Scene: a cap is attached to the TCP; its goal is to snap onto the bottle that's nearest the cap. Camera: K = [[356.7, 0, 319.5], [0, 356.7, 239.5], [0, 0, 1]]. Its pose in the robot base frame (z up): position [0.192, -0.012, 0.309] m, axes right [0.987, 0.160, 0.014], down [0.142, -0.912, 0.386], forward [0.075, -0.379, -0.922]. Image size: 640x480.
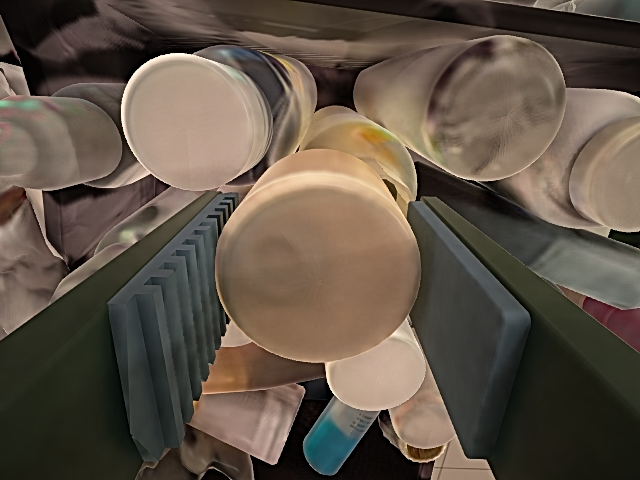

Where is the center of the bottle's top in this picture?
x=368, y=224
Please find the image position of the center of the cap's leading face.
x=320, y=224
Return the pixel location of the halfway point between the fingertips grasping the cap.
x=320, y=244
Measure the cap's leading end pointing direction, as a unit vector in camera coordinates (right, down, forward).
[0.00, -0.37, 0.93]
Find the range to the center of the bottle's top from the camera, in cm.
11.9 cm
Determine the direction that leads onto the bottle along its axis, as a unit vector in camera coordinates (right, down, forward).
[-0.01, -0.39, 0.92]
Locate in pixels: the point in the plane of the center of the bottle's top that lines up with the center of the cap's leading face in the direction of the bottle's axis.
x=319, y=201
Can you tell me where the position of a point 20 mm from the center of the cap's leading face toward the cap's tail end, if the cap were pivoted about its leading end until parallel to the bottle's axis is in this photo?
x=322, y=256
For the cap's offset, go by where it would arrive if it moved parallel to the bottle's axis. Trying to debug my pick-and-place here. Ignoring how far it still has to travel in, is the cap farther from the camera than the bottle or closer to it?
Closer
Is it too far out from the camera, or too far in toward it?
Too far in toward the camera, 12 mm.
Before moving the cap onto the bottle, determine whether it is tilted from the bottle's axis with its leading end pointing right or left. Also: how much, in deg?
1° right
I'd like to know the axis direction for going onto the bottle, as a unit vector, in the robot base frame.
[0.00, 0.00, -1.00]
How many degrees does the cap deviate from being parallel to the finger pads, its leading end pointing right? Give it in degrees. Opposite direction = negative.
0
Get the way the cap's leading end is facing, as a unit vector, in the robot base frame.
[0.02, -0.02, -1.00]
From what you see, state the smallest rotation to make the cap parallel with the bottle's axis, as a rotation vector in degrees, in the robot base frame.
[1, 1, 0]
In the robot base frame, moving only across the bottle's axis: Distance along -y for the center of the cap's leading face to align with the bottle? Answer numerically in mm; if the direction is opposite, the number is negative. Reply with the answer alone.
5
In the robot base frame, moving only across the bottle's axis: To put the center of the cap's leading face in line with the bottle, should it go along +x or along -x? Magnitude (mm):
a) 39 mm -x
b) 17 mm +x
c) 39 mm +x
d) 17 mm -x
b
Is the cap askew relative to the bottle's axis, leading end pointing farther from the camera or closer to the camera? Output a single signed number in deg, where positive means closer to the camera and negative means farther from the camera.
-1
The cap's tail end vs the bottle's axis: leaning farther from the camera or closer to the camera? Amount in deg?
1° closer
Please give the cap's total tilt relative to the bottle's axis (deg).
2
